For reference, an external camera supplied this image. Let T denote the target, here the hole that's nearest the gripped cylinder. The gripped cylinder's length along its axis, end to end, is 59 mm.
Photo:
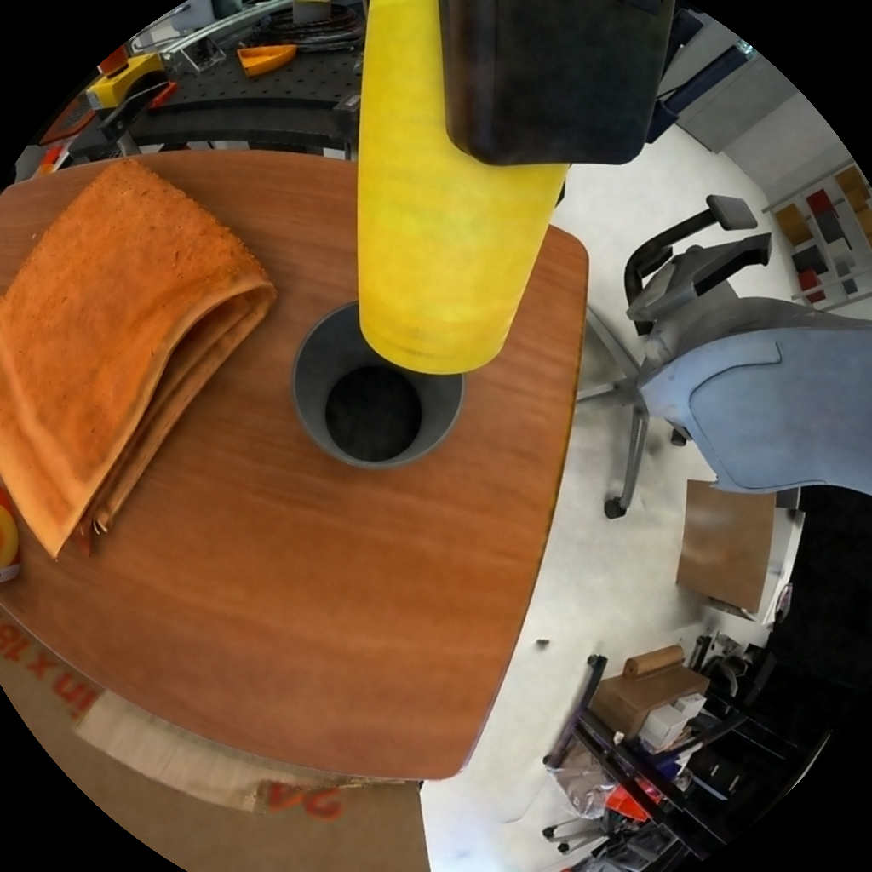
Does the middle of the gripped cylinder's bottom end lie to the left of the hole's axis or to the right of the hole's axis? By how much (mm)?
7 mm right

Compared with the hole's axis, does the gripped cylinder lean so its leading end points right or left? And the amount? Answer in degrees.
10 deg right

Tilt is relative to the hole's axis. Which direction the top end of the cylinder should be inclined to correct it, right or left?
It should be inclined to the right.

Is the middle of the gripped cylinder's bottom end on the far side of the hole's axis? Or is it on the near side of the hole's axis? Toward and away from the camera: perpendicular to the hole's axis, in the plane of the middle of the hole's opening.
far side

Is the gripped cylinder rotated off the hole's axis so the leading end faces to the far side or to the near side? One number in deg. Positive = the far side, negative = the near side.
-24

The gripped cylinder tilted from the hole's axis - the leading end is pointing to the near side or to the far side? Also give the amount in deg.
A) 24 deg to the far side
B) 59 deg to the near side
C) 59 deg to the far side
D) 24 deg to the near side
D

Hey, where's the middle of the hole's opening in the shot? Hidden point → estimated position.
(379,378)

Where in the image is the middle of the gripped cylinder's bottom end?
(433,319)

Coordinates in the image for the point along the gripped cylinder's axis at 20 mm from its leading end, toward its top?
(449,232)

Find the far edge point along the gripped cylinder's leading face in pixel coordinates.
(450,282)

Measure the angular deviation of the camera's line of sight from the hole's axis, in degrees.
14

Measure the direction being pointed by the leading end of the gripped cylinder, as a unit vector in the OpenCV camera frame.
[-0.13, 0.50, 0.86]

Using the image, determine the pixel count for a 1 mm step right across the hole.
4.1

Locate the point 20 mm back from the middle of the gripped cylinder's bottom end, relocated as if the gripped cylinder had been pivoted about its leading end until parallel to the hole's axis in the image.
(459,269)

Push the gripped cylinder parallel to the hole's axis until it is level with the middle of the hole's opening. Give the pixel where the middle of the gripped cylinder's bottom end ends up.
(419,348)
